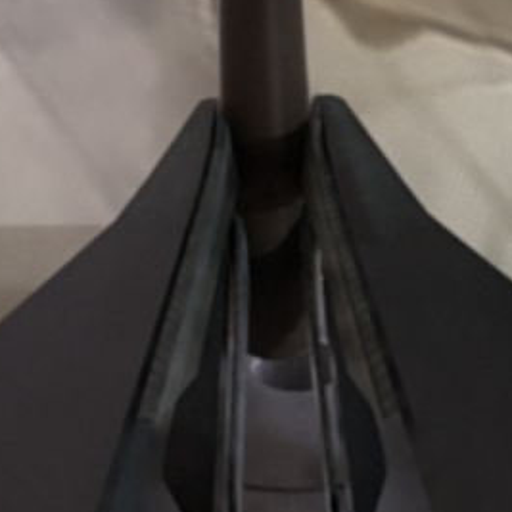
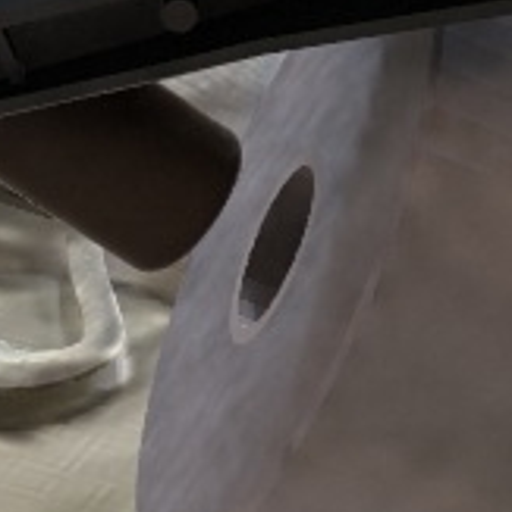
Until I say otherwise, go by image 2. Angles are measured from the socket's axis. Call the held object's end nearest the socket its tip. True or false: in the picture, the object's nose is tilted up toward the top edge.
False
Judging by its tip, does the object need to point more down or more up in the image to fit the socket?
up
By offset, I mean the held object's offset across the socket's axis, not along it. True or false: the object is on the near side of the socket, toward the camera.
True
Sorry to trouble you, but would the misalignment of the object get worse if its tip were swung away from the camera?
Yes
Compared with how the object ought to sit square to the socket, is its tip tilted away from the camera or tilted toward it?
Away from the camera
